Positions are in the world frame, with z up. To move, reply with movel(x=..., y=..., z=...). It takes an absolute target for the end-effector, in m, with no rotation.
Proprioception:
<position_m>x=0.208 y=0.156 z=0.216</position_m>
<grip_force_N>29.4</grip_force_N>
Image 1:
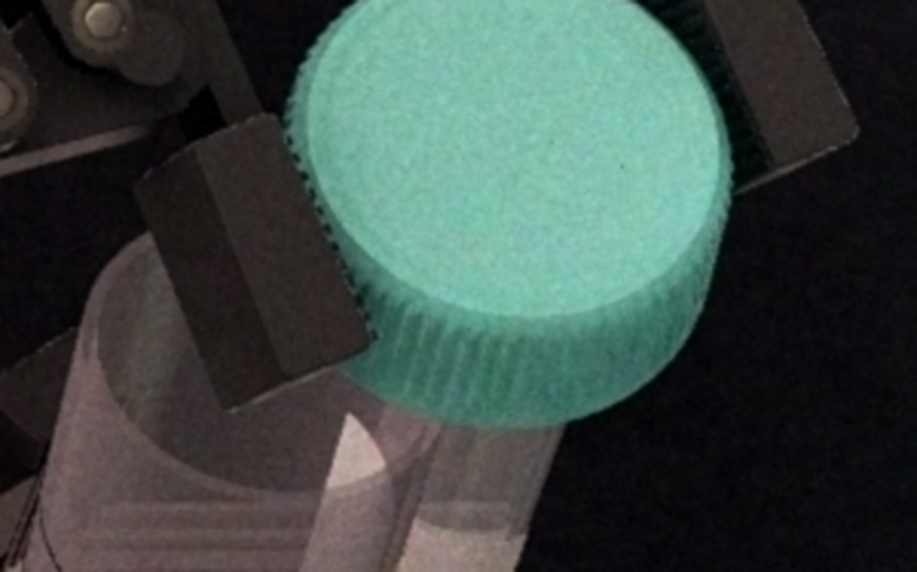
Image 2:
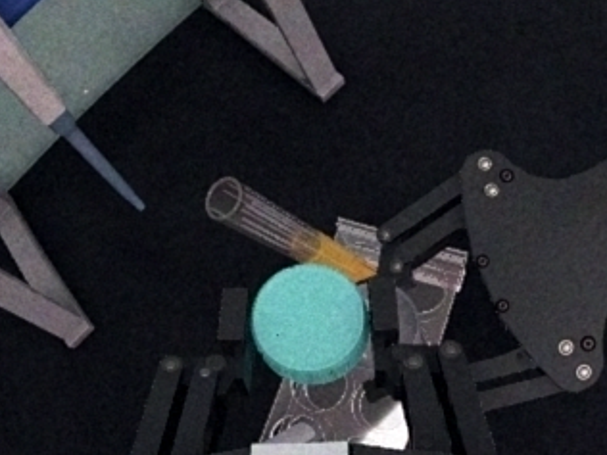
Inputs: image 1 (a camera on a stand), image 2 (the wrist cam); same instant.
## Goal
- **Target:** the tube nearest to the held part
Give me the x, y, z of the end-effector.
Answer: x=0.208 y=0.156 z=0.216
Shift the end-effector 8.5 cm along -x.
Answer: movel(x=0.123, y=0.156, z=0.216)
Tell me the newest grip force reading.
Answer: 29.4 N
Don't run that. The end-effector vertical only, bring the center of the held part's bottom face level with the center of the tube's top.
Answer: movel(x=0.208, y=0.156, z=0.210)
